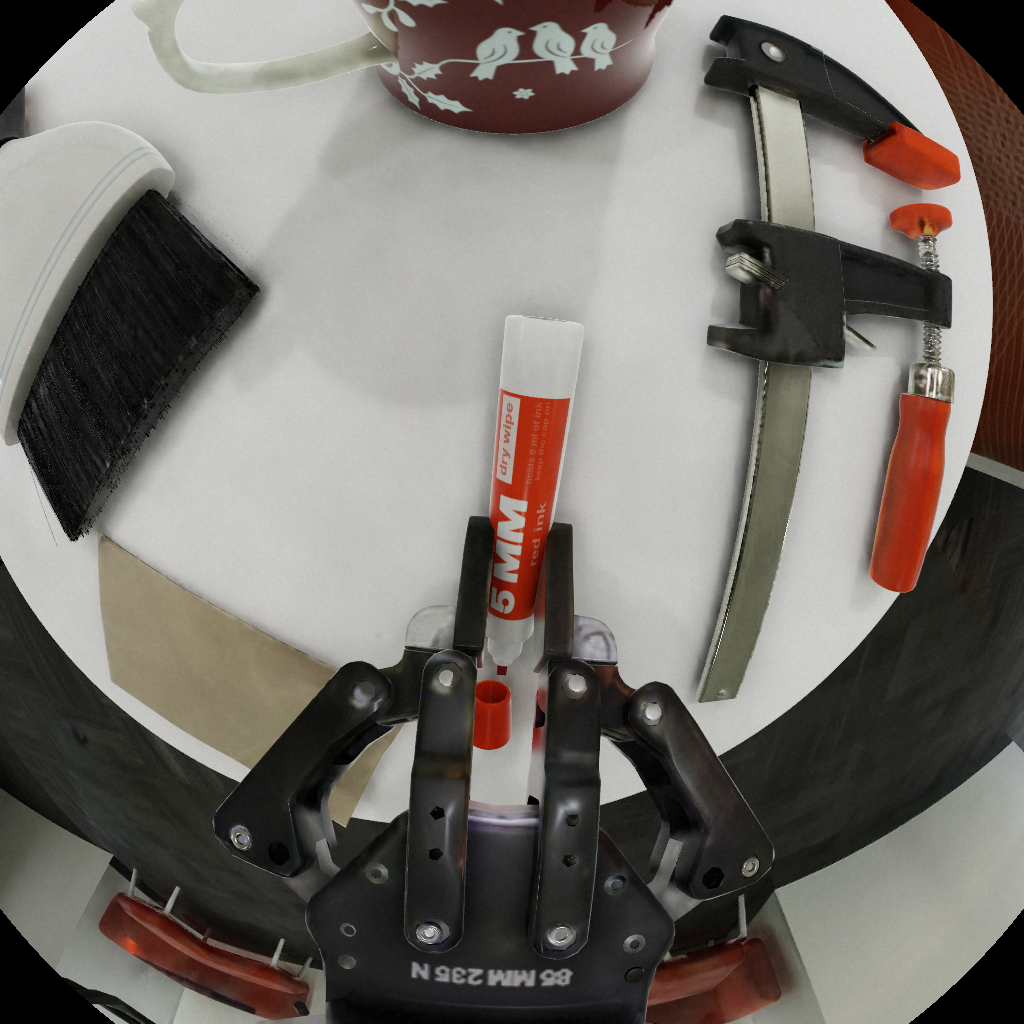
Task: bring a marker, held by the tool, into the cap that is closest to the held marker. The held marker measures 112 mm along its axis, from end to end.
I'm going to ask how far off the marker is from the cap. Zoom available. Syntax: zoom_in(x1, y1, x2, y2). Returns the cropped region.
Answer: zoom_in(400, 560, 590, 750)
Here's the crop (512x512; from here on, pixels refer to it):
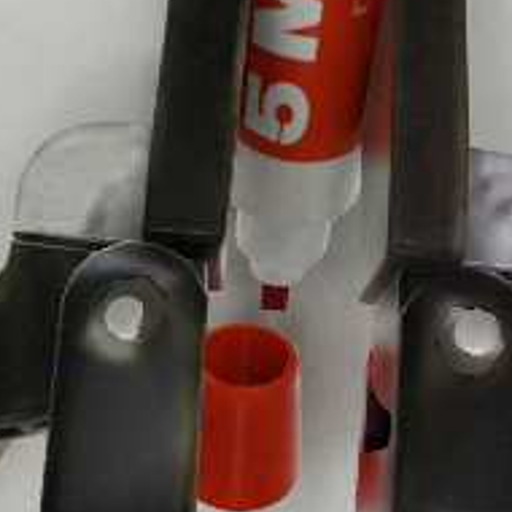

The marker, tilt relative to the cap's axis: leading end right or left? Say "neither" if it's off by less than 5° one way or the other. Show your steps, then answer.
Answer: Leading end at (273, 301)
30 mm back along its center line: (296, 124)
If it were straight, that would be at (290, 103)
The difference has a component of 7.4 px right
At about 8.82 px/mm, that's 7.4 / 8.82 = 0.8 mm
Its tail end leans asin(0.8 / 30) = 2° that way, so its leading end points left
Answer: neither

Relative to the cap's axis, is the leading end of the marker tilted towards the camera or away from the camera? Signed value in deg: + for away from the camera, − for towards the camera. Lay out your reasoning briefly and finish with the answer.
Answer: Leading end at (273, 301)
30 mm back along its center line: (296, 124)
If it were straight, that would be at (290, 103)
The difference has a component of 18.1 px towards the camera
At about 4.58 px/mm, that's 18.1 / 4.58 = 4.0 mm
Its tail end leans asin(4.0 / 30) = 8° that way, so its leading end points away from the camera
Answer: 8

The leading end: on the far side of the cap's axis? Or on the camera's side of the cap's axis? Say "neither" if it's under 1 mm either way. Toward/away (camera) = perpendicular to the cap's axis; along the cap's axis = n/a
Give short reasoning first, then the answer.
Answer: Leading end at (273, 301), cap at (244, 356)
Gap along the axis ≈ 13.4 mm
Pushed straight in, it lands at (267, 375)
Its miss has a component of 17.4 px towards the camera
Scale that way ≈ 4.97 px/mm
Offset = 17.4 / 4.97 = 3.5 mm
Answer: camera's side

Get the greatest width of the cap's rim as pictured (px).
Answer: 88 px

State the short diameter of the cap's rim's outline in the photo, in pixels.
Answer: 58 px

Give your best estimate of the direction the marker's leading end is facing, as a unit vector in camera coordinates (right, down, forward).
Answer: [-0.10, 0.88, 0.46]

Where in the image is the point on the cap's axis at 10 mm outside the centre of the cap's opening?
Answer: (248, 302)
